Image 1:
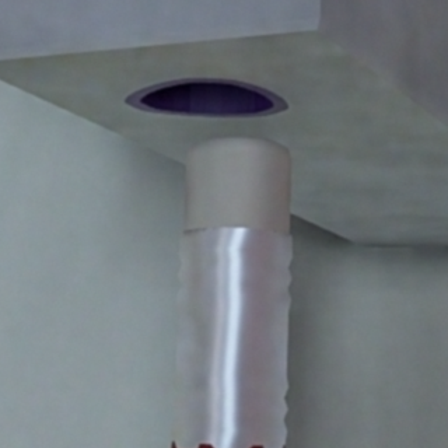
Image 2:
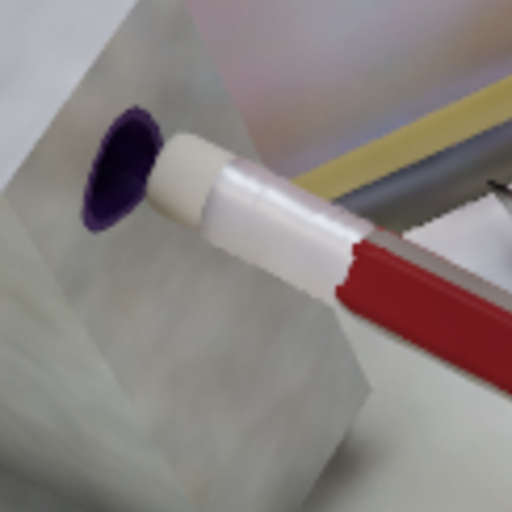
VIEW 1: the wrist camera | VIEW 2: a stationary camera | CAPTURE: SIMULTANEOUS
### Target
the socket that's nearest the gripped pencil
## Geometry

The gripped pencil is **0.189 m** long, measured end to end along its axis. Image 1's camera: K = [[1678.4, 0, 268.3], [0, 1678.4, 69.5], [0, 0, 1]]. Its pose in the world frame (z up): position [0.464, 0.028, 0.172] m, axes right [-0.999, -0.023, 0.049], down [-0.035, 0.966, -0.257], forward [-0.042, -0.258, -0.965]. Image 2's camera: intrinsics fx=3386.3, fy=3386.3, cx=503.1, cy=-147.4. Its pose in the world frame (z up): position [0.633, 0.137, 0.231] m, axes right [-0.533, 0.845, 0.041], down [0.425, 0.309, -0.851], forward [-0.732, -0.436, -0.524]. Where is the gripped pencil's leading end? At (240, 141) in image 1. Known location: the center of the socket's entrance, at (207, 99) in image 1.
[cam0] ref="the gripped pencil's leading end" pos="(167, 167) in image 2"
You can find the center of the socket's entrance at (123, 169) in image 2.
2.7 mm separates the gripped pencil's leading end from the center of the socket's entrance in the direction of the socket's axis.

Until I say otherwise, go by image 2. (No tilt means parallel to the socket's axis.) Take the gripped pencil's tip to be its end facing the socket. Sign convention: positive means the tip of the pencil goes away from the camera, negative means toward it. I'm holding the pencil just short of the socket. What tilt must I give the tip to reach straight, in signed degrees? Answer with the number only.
2

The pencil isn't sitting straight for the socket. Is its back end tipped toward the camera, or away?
Away

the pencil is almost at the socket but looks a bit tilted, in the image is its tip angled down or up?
its tip is angled up.

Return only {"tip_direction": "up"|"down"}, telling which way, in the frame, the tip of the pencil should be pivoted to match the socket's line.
{"tip_direction": "down"}

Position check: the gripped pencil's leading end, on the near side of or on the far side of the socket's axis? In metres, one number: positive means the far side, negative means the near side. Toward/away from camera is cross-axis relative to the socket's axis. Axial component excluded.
0.0015

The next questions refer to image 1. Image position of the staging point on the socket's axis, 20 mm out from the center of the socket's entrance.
(197, 418)

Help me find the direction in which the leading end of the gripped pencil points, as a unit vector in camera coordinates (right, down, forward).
[0.03, -0.98, 0.19]

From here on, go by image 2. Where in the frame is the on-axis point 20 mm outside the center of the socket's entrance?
(331, 261)

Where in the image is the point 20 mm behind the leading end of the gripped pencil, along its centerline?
(374, 273)

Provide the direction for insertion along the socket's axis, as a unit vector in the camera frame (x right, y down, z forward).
[-0.85, -0.31, 0.44]

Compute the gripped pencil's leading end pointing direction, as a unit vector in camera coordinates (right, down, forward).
[-0.84, -0.37, 0.40]

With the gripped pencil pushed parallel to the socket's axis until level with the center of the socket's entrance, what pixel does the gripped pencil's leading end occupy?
(140, 155)

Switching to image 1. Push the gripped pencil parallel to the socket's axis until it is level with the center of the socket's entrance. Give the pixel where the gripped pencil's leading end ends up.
(241, 100)

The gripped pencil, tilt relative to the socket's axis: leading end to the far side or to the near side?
Near side

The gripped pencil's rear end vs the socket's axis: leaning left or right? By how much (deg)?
1° left

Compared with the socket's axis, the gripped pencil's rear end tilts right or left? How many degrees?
1° left
